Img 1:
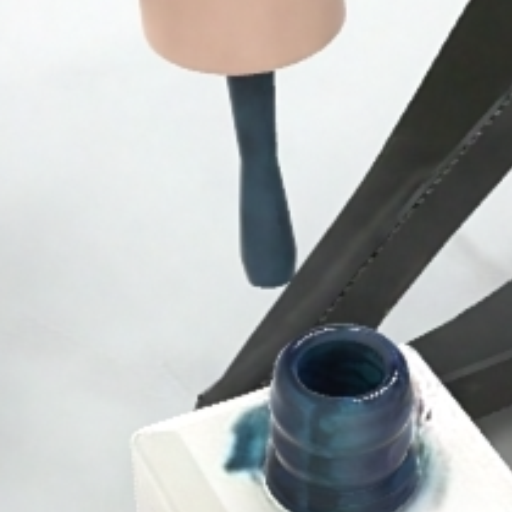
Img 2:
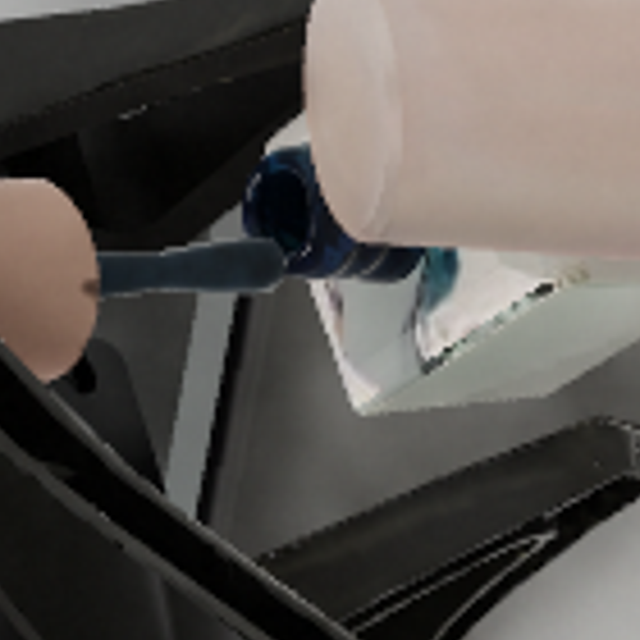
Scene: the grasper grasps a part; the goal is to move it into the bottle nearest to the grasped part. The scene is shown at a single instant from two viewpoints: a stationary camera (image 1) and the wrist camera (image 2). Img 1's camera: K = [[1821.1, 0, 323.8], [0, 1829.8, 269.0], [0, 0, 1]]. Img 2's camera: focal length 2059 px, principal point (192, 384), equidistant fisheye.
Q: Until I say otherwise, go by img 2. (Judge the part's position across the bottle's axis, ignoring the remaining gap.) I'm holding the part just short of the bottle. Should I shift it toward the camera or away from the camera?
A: I should shift it away from the camera.
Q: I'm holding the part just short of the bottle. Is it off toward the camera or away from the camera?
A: It's off toward the camera.
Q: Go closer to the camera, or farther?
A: Farther.
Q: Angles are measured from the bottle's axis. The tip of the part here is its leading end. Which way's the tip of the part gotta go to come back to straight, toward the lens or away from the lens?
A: Toward
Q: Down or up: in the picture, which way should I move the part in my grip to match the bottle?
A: up
